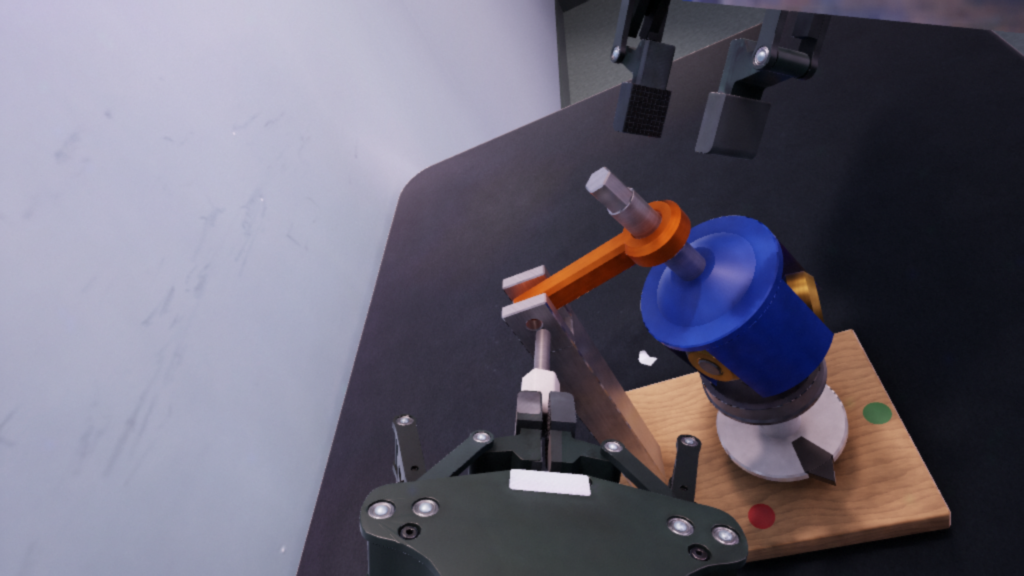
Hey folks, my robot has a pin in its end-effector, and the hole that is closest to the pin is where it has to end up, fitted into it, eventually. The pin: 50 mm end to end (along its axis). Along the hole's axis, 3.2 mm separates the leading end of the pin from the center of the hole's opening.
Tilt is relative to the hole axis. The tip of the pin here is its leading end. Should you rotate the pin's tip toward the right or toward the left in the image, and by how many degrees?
Toward the left, 3°
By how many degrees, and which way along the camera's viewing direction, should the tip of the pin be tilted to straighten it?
11° toward the camera
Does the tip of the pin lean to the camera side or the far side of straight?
It leans to the far side, by 11°.
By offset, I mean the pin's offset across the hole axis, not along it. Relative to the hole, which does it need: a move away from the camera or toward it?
toward
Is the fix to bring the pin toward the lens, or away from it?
Toward the lens, 2.0 mm.
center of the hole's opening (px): (533, 324)
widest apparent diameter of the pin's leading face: 15 px
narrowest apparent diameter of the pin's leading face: 11 px
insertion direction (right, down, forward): [0.01, -0.71, 0.71]
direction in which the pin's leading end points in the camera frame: [0.07, -0.56, 0.82]
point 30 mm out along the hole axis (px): (535, 384)
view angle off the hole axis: 49 degrees
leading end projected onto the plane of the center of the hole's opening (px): (543, 327)
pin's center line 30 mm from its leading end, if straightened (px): (545, 394)
